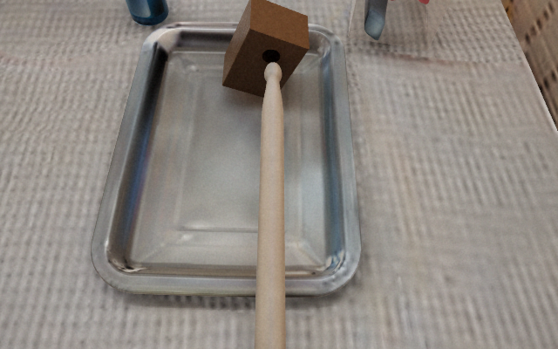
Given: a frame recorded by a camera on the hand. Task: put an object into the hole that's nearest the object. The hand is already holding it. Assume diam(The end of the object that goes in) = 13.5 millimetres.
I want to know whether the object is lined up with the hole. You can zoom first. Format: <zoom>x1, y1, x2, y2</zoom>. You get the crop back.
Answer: <zoom>220, 30, 320, 130</zoom>
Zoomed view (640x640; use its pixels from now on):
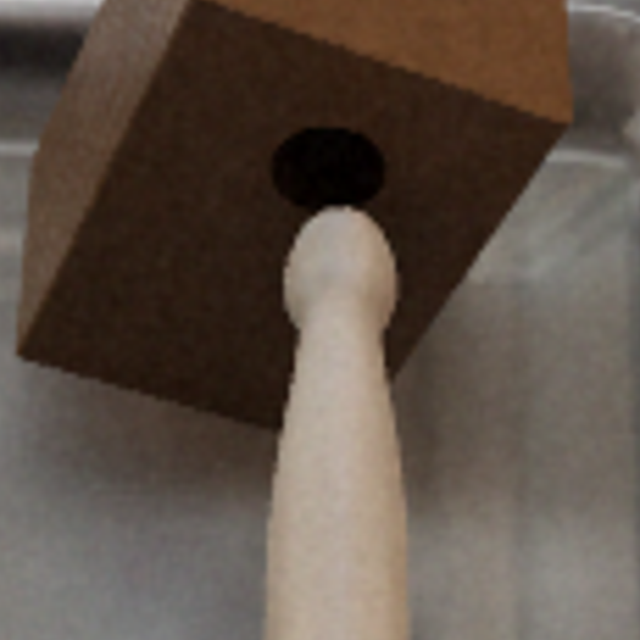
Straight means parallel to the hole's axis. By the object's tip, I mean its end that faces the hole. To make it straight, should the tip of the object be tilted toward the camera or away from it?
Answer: The tip should be tilted 6° toward the camera.
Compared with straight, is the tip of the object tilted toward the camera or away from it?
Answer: The tip is tilted 6° away from the camera.
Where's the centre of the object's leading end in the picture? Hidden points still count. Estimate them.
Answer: [341, 223]
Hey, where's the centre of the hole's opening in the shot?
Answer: [328, 170]
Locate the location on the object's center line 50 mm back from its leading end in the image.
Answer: [338, 524]
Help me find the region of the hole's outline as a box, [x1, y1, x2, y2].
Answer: [269, 126, 386, 212]
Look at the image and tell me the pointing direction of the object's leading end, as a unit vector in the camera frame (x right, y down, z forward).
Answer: [0.00, -0.83, 0.56]
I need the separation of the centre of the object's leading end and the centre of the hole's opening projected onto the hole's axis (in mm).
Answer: 8.5 mm
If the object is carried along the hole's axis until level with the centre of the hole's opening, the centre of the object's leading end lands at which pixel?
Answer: [341, 172]
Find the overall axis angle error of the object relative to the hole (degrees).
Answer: 6°
